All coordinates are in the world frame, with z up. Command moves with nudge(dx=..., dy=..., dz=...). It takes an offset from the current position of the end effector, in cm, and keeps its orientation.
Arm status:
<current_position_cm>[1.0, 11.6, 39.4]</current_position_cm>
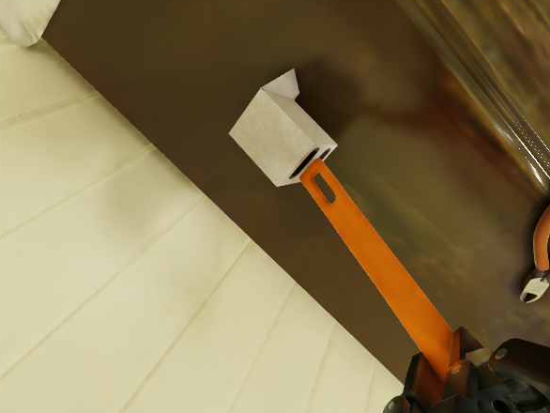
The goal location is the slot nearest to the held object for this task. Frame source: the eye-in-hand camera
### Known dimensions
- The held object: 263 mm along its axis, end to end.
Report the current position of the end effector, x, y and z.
[1.0, 11.6, 39.4]
